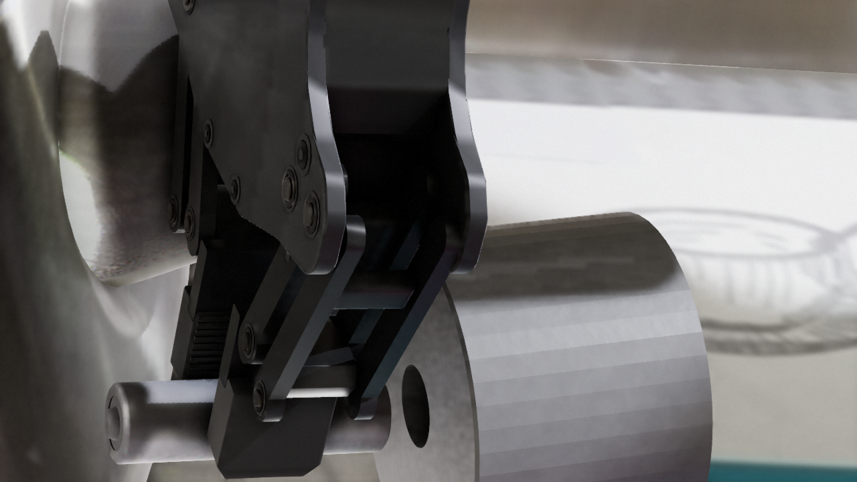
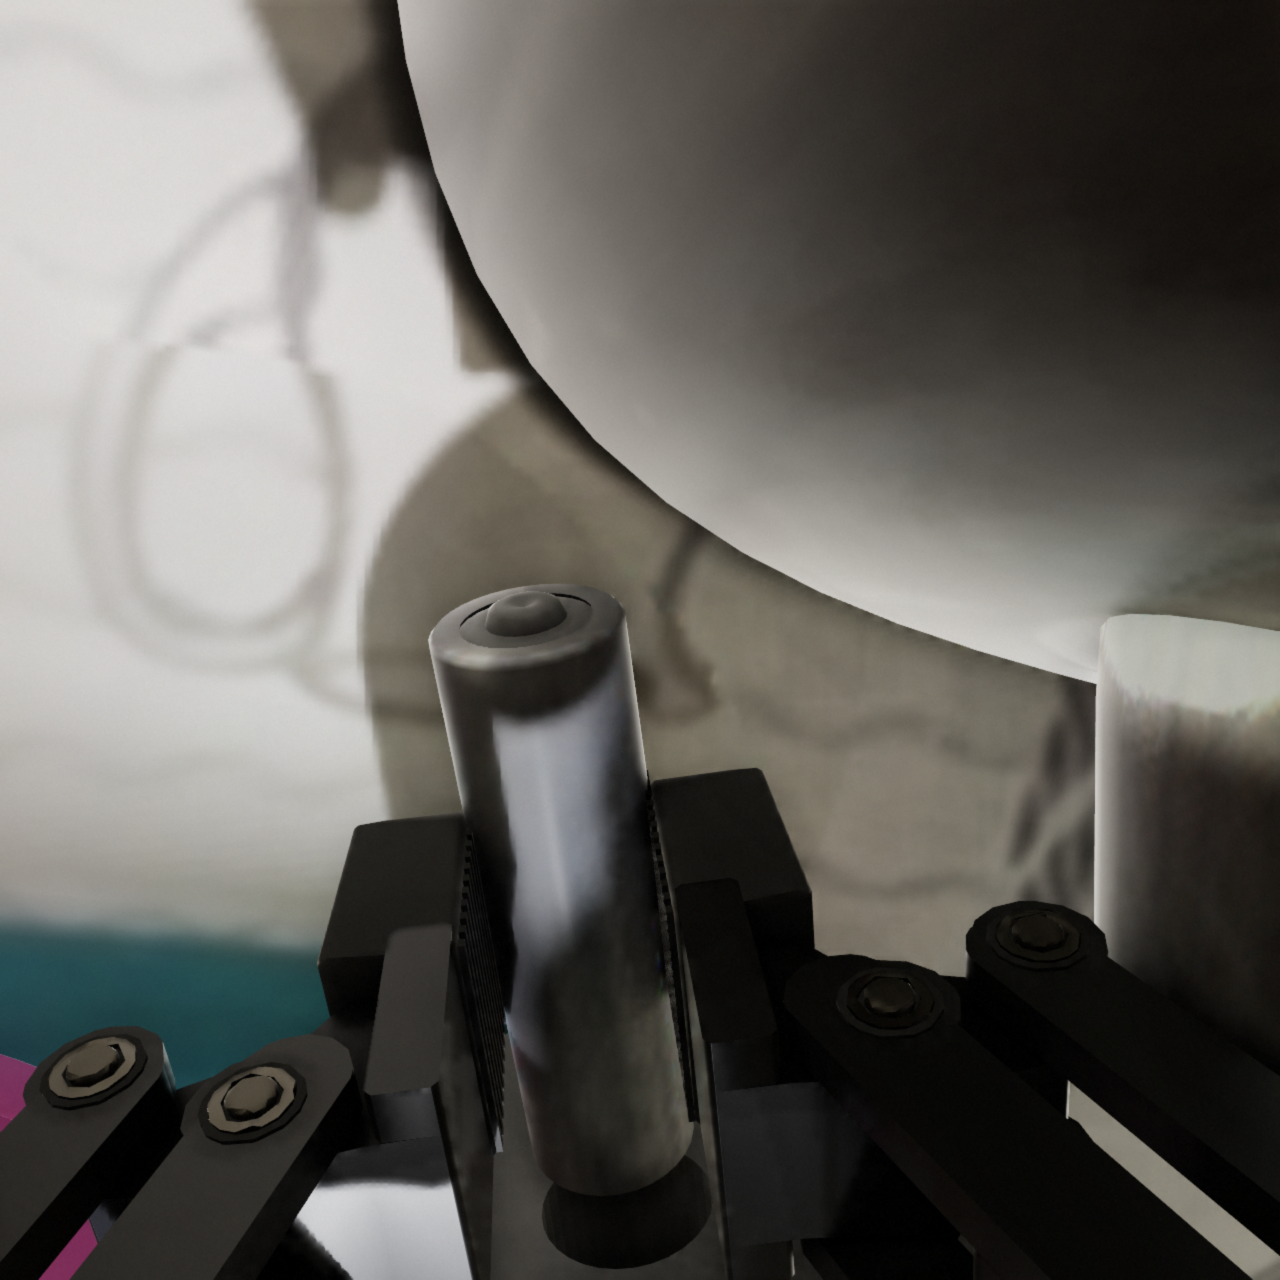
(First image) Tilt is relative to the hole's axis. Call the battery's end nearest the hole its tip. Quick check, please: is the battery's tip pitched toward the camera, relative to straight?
No

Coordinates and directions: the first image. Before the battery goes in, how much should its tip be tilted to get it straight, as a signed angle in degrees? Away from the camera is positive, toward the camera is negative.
-5°

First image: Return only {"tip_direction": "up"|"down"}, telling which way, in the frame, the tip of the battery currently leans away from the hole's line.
{"tip_direction": "down"}
